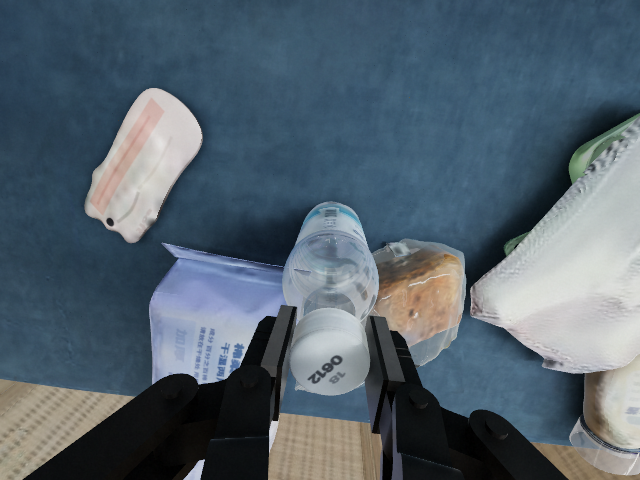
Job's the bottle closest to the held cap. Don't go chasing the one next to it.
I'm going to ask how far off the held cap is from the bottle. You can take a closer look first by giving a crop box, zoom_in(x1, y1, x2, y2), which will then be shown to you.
zoom_in(290, 270, 410, 390)
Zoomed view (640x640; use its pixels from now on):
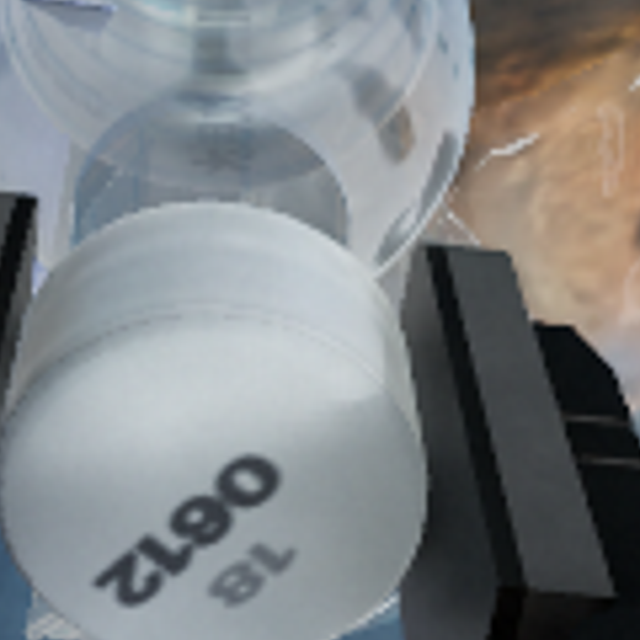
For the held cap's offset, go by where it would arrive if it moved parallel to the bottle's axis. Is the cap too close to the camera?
Yes.
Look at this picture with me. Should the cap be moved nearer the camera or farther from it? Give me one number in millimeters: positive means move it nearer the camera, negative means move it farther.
-2.3 mm
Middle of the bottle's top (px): [206, 316]
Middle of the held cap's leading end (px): [210, 362]
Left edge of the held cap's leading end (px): [18, 355]
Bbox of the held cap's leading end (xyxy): [19, 193, 404, 518]
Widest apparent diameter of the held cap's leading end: 386 px
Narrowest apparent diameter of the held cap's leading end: 323 px
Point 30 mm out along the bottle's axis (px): [198, 593]
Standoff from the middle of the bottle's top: 9.1 mm
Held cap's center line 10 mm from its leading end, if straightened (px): [208, 450]
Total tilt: 1°
